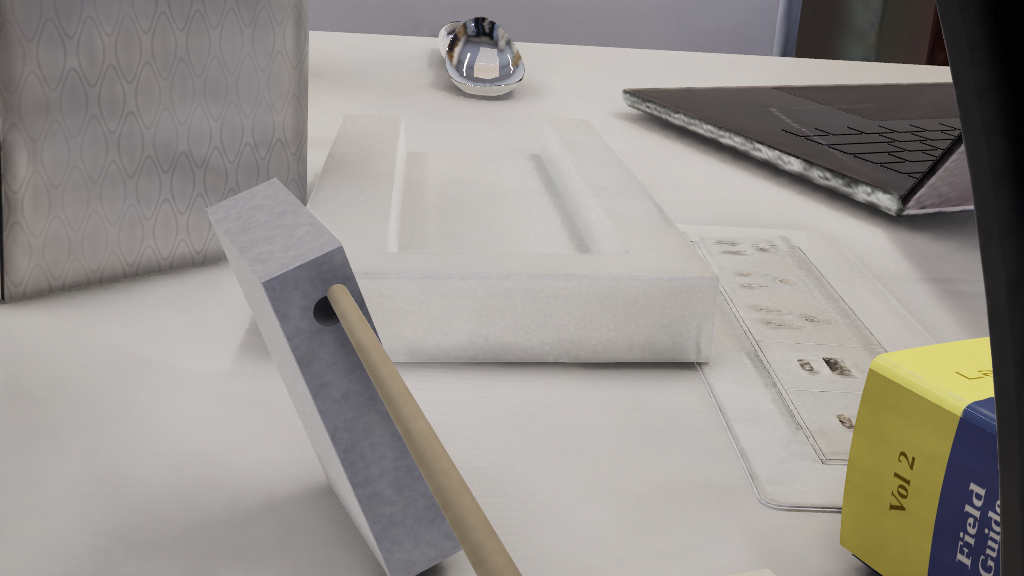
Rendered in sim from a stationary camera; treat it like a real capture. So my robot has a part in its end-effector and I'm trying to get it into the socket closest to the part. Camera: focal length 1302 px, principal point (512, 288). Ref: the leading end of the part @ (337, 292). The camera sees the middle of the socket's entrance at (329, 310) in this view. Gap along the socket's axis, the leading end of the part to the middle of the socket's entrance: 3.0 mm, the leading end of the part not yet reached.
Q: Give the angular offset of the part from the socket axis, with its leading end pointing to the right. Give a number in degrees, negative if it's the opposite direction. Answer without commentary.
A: +1
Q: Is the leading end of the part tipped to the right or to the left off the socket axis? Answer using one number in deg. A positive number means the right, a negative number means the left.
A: +1
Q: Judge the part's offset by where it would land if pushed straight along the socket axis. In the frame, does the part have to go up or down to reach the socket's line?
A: It has to go down in the frame.
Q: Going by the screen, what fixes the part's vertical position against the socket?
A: Bring it lower
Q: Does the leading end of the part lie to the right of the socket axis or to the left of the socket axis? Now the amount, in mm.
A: Right, 1 mm
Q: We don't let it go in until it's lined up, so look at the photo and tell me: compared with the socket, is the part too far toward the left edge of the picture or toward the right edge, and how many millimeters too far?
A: Toward the right edge, 1 mm
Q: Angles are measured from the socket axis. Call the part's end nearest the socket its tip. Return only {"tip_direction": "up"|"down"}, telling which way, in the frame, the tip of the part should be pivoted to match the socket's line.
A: {"tip_direction": "down"}
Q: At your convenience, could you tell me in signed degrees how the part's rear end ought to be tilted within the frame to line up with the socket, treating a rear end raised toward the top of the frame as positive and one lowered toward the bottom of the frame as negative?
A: +10°
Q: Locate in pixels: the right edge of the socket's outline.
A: (345, 308)
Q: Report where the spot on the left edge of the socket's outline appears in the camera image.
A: (313, 313)
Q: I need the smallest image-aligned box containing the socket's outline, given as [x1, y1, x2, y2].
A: [313, 295, 345, 326]
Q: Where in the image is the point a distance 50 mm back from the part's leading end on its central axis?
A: (432, 458)
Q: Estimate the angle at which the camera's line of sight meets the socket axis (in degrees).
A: 26°
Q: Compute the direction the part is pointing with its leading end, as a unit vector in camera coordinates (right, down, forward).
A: [-0.38, -0.48, 0.79]
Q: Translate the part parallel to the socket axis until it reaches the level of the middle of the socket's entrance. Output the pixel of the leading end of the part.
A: (332, 287)
